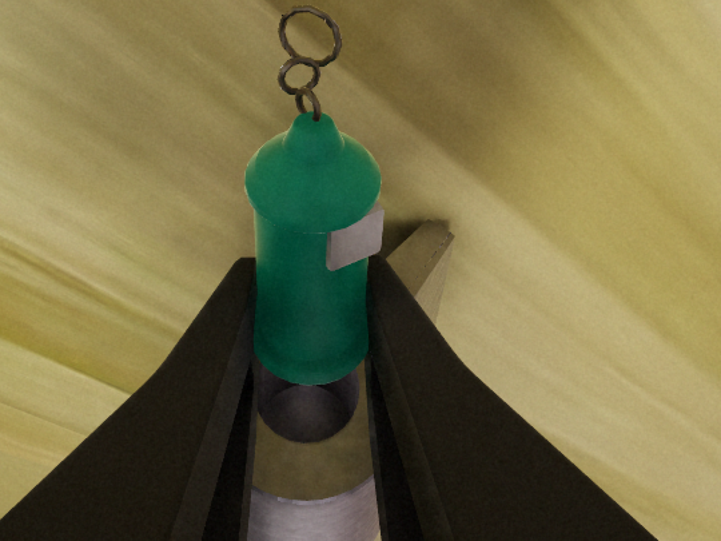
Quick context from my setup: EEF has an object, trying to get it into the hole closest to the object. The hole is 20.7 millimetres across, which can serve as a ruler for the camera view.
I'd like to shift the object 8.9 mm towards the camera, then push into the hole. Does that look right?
Not yet. That move goes the wrong way. Swing the object's tail end 5.8° towards the camera, pivoting on its leading end. Shift the object 8.9 mm away from the camera. Then slide it straight in.
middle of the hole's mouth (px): (306, 385)
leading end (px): (311, 328)
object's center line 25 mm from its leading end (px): (312, 208)
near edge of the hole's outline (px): (304, 443)
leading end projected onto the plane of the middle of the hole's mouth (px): (307, 434)
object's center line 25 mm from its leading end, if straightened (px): (314, 222)
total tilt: 5.9°
